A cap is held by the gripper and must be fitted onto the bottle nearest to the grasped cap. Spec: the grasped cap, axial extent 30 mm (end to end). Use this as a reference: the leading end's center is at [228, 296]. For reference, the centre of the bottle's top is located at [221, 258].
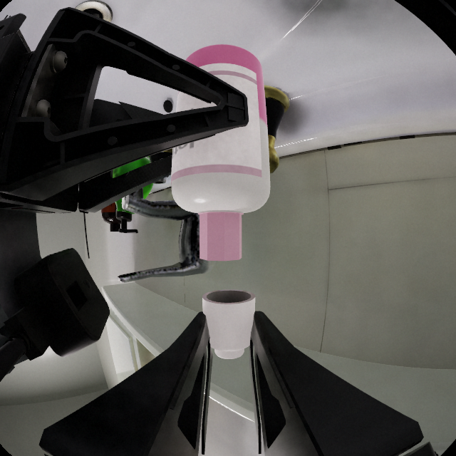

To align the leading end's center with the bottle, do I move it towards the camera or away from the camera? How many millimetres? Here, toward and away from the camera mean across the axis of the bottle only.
Hard to tell from this view: somewhere between 8 mm towards and 8 mm away. A closer look or another angle would help.
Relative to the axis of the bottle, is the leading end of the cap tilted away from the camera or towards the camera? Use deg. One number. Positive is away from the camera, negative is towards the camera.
0.7
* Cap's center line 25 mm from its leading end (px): [229, 344]
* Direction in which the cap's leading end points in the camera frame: [-0.01, -1.00, 0.03]
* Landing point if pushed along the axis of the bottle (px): [228, 258]
